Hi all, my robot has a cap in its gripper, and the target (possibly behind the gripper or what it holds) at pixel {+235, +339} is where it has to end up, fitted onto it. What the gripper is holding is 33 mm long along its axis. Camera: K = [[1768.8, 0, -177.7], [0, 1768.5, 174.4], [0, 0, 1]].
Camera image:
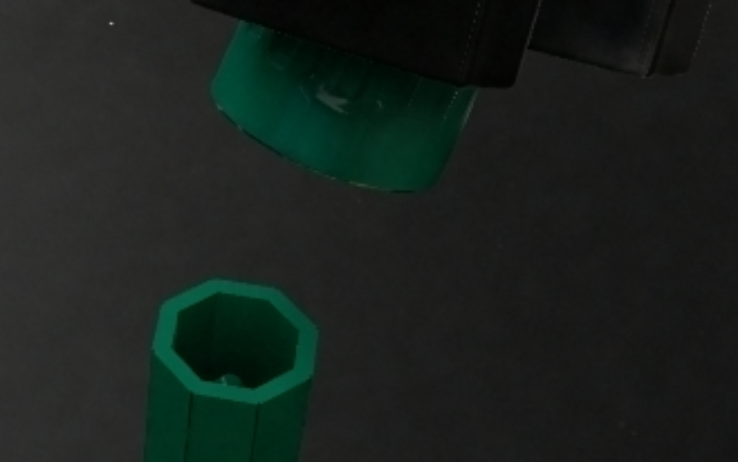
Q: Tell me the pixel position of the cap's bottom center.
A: (322, 133)
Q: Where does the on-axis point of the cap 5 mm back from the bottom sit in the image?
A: (350, 71)
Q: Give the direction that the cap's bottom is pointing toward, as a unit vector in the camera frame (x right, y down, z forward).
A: [-0.29, 0.86, 0.43]
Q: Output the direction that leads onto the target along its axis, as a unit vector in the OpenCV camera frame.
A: [0.08, 0.72, 0.69]
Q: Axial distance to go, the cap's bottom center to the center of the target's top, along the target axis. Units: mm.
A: 19 mm
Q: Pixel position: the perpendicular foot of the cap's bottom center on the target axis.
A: (257, 166)
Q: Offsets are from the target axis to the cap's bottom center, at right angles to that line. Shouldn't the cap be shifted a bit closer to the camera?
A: Yes
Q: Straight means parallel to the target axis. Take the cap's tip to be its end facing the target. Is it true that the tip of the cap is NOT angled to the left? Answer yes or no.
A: no
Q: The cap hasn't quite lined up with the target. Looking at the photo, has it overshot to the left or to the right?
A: It has overshot to the right.
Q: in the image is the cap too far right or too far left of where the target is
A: too far right
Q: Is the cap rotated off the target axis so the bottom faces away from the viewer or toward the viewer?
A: toward
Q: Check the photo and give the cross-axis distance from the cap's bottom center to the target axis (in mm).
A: 6 mm
